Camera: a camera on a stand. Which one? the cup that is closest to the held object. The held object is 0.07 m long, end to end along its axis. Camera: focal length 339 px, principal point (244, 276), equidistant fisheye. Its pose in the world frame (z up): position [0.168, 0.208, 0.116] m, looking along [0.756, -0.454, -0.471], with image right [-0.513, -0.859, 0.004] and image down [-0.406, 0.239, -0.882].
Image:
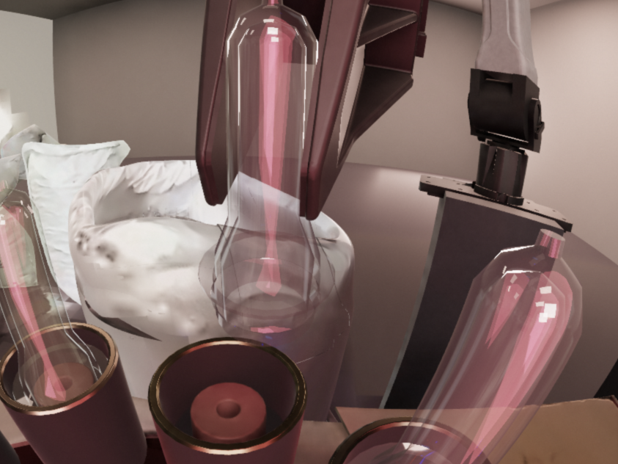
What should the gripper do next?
Tilt the held object's top 11 degrees away from the camera, pivoting on its leading end. Move the held object 9.3 mm left and 14.7 mm toward the camera. Then push it straight in.

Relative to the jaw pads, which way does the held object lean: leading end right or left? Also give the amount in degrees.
0 degrees

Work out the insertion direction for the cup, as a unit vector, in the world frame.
[0.00, 0.00, -1.00]

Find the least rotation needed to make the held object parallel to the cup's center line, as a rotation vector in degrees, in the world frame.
[6, 9, 0]

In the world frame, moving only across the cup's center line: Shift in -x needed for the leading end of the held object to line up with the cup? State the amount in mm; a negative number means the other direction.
7.7
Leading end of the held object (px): (265, 308)
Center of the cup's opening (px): (227, 384)
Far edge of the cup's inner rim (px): (230, 341)
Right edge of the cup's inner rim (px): (297, 384)
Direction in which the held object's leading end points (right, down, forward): [0.01, 0.77, 0.63]
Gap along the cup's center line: 12.7 mm
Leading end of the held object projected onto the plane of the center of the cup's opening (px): (263, 346)
